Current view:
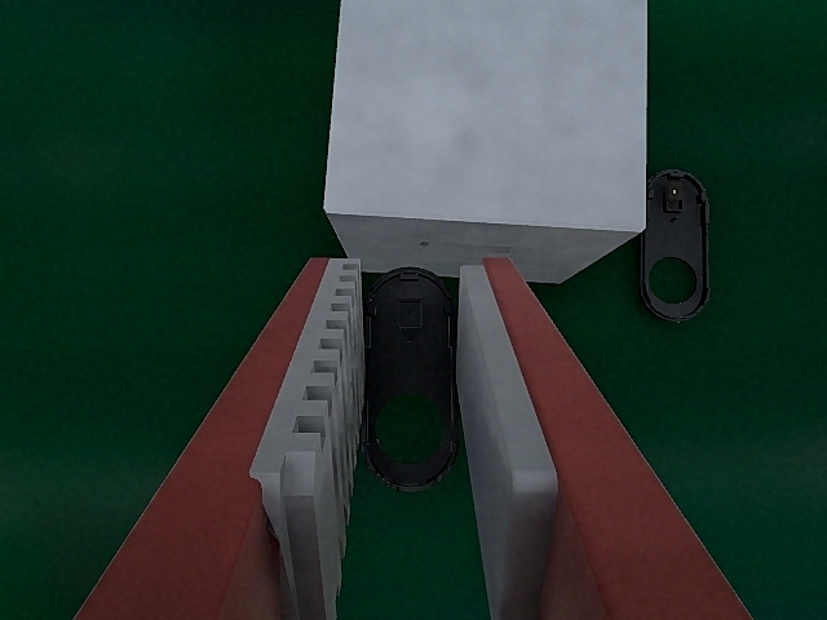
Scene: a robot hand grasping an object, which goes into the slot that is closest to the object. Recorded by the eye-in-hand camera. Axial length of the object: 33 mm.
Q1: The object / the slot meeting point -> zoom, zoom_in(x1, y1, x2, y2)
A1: zoom_in(150, 20, 630, 500)
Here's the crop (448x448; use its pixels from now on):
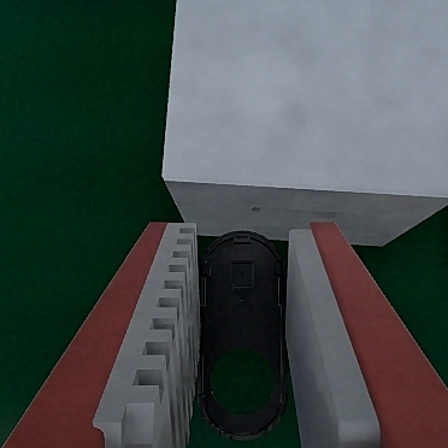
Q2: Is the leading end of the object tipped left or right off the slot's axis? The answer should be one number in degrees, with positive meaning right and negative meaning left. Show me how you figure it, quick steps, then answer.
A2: Leading end at (241,230)
30 mm back along its center line: (242,422)
If it were straight, that would be at (229,423)
The difference has a component of 12.2 px right
At about 6.52 px/mm, that's 12.2 / 6.52 = 1.9 mm
Its rear end leans asin(1.9 / 30) = 4° that way, so its leading end points left
=> -4
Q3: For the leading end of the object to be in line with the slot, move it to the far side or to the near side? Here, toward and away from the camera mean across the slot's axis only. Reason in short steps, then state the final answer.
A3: Leading end at (241,230), slot at (293,213)
Gap along the axis ≈ 5.2 mm
Pushed straight in, it lands at (243,198)
Its miss has a component of 12.2 px to the near side
Scale that way ≈ 1.52 px/mm
Offset = 12.2 / 1.52 = 8.0 mm
=> far side
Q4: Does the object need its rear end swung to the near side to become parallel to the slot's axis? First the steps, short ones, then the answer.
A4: Leading end at (241,230)
30 mm back along its center line: (242,422)
If it were straight, that would be at (229,423)
The difference has a component of 0.9 px to the far side
At about 1.16 px/mm, that's 0.9 / 1.16 = 0.8 mm
Its rear end leans asin(0.8 / 30) = 2° that way, so its leading end points to the near side
=> yes
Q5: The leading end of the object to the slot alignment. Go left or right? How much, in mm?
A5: right, 8.5 mm
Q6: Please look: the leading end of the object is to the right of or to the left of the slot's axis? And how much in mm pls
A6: left, 8.5 mm
